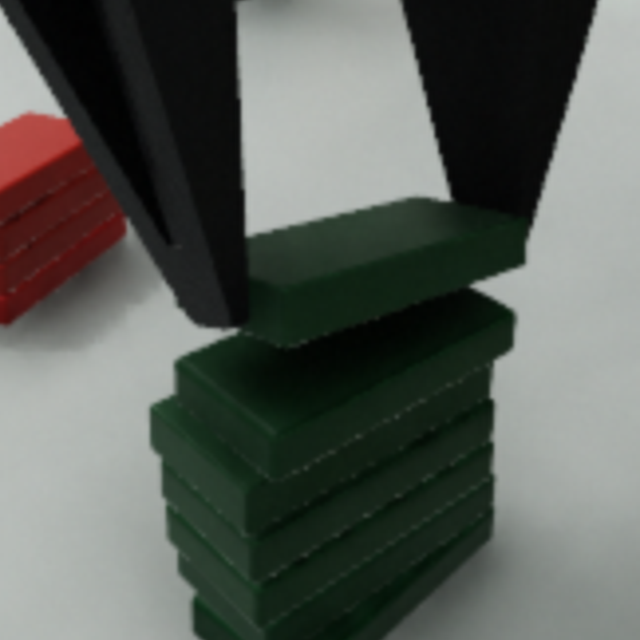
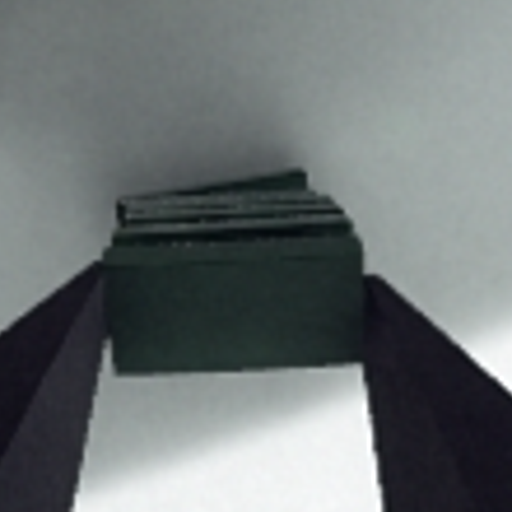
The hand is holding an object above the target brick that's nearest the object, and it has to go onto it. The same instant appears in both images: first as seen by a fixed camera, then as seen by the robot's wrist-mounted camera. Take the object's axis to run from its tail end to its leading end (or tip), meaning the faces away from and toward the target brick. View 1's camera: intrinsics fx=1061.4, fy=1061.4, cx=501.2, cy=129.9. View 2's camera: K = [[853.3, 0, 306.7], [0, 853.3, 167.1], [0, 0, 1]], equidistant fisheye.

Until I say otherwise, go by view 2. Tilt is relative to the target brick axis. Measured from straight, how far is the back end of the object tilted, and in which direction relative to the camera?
10°, away from the camera
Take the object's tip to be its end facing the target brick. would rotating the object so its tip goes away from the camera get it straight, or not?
yes
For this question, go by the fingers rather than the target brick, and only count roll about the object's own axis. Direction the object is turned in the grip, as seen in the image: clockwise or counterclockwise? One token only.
counterclockwise
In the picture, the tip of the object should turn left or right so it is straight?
left
